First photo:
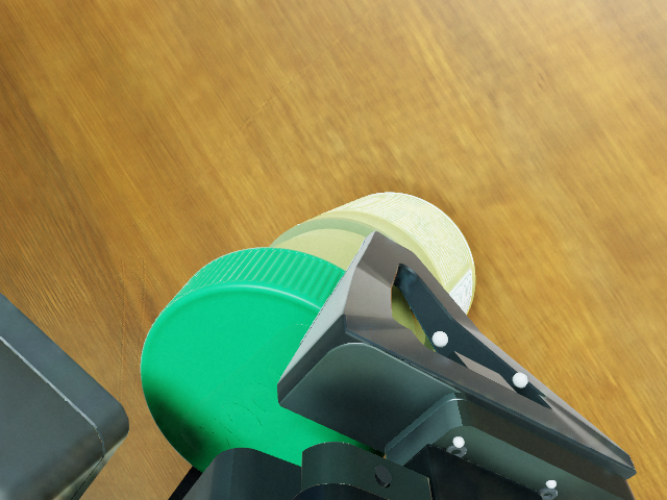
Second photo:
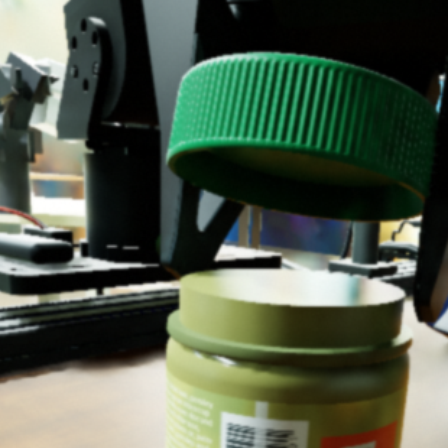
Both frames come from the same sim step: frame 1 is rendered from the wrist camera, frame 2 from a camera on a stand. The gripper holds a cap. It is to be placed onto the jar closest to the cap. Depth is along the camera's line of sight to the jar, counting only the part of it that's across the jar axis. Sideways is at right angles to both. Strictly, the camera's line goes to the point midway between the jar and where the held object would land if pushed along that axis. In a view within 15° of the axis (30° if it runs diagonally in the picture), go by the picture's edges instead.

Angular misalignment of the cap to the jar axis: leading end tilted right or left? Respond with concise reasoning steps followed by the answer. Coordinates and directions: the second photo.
Leading end at (298, 190)
20 mm back along its center line: (311, 110)
If it were straight, that would be at (303, 105)
The difference has a component of 8.6 px right
At about 4.02 px/mm, that's 8.6 / 4.02 = 2.1 mm
Its back end leans asin(2.1 / 20) = 6° that way, so its leading end points left
Answer: Left
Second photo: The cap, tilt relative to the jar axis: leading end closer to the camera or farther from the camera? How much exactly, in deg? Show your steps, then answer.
If it were straight, the cap would be seen about 89° from end-on
It's seen about 102° from end-on
Its back end leans 102 - 89 = 13° farther from the camera, so its leading end points closer to the camera
Answer: 13 degrees closer
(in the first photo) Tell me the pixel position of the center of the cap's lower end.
(284, 358)
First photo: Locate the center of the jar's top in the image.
(323, 329)
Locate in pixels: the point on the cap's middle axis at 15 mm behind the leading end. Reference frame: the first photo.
(267, 391)
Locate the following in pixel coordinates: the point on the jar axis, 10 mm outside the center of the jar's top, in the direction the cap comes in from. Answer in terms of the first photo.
(308, 340)
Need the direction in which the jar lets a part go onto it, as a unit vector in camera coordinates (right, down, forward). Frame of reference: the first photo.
[0.42, -0.23, 0.88]
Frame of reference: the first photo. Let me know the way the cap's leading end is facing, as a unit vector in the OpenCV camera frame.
[0.22, -0.40, 0.89]
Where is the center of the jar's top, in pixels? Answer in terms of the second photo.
(292, 284)
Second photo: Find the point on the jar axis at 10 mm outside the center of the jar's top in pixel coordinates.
(294, 246)
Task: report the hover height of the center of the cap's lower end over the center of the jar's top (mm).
24.0
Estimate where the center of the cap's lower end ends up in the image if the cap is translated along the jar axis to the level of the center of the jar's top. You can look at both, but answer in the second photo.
(292, 284)
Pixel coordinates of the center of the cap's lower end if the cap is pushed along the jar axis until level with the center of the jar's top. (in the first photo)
(322, 328)
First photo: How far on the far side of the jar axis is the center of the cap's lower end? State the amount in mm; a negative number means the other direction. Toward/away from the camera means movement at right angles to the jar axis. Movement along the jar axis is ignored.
0.2
